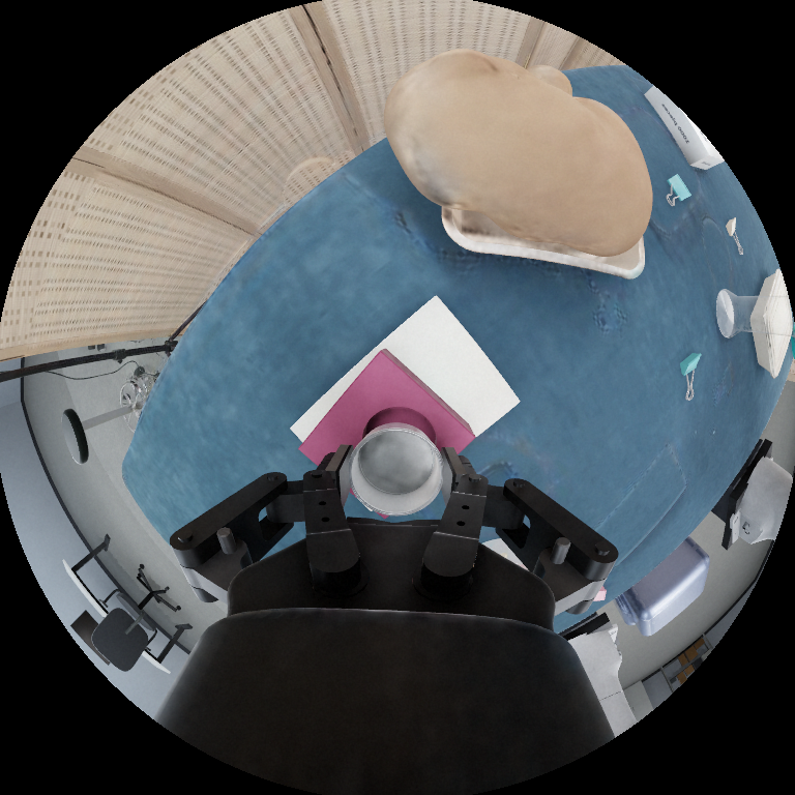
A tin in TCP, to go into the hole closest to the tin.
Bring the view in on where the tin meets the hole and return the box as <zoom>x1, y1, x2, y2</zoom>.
<zoom>320, 370, 460, 510</zoom>
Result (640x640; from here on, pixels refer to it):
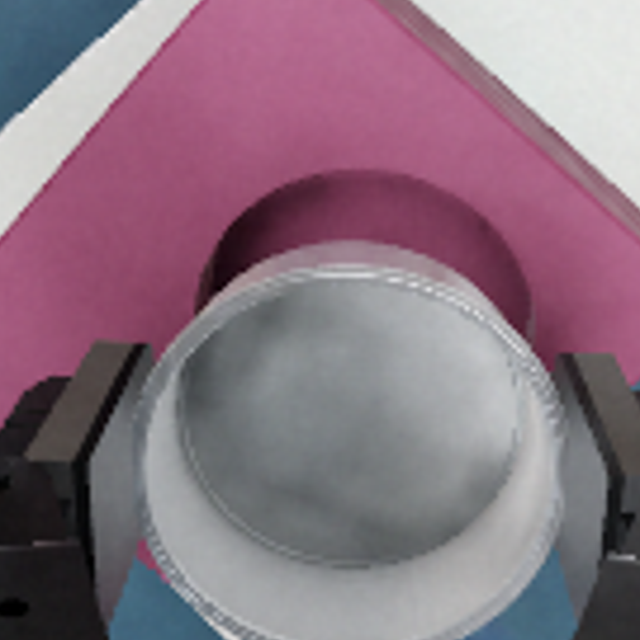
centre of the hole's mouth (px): (362, 333)
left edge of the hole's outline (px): (195, 300)
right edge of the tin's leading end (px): (527, 441)
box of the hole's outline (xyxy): [195, 169, 534, 482]
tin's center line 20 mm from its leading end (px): (349, 475)
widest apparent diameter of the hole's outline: 341 px
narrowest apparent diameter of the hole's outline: 311 px
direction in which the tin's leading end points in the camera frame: [0.01, -0.14, 0.99]
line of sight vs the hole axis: 22.6 degrees
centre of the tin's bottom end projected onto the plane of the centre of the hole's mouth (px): (363, 349)
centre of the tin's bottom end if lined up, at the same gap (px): (350, 395)
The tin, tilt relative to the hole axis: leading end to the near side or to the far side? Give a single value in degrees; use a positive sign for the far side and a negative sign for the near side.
+5.5
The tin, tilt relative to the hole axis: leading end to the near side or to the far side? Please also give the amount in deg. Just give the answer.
far side, 5.5 degrees
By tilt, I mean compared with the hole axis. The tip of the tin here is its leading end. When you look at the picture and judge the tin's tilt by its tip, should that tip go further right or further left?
The tip should go further right.
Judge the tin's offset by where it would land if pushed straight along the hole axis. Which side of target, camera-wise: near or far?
Far.
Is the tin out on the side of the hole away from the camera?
Yes
